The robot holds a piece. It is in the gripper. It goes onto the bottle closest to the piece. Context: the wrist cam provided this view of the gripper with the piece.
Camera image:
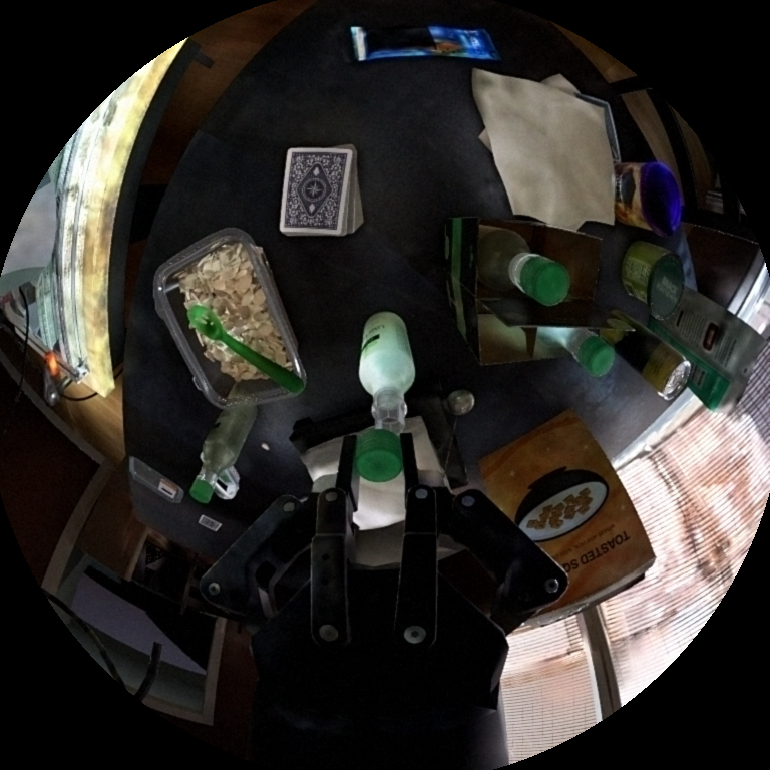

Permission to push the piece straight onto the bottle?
Not yet. Swing the piece's rear end 9 degrees to the far side, pivoting on its leading end. Move the piece 6.9 mm right and 12.9 mm to the far side. Then guide it straight on.
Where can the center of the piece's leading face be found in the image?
(379,445)
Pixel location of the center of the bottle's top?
(389,427)
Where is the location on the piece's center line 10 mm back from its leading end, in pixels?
(378,457)
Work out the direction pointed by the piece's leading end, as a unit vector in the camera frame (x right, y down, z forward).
[-0.01, -0.43, 0.90]
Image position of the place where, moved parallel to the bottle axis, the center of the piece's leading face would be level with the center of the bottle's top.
(378,413)
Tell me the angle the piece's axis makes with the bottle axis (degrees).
9
